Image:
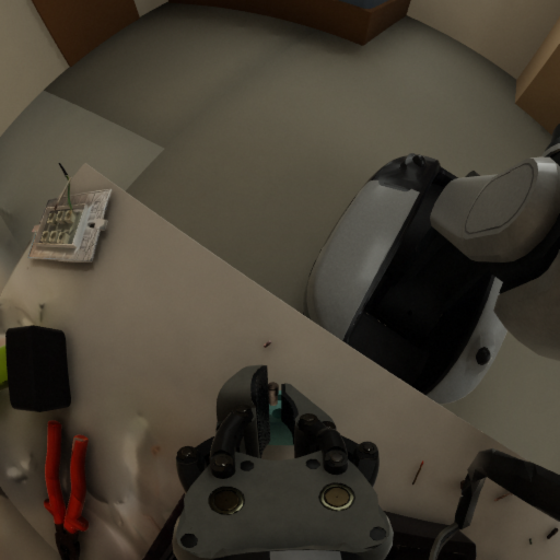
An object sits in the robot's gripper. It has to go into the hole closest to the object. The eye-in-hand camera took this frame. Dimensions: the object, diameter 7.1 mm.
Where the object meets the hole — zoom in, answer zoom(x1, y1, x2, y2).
zoom(230, 340, 340, 450)
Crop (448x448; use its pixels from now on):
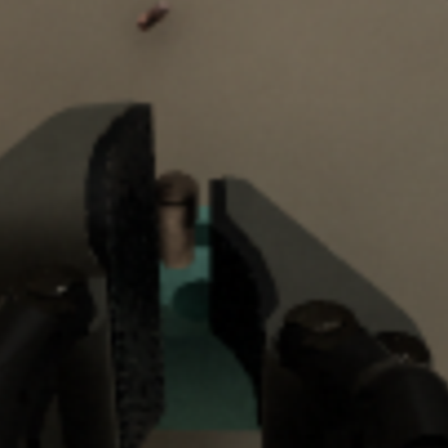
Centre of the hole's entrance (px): (203, 299)
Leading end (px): (176, 261)
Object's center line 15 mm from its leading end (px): (175, 187)
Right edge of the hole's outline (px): (235, 296)
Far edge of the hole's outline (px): (200, 279)
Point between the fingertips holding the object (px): (182, 198)
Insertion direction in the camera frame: [0.06, 0.96, 0.26]
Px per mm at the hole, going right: 6.0
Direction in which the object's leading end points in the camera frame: [0.01, 0.97, 0.25]
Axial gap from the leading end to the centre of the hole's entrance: 9.1 mm
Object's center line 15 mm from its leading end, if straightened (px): (169, 188)
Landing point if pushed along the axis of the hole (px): (180, 301)

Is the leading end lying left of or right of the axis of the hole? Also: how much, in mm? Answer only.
Left, 3.7 mm

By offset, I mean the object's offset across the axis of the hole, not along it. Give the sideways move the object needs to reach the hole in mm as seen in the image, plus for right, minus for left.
+3.7 mm
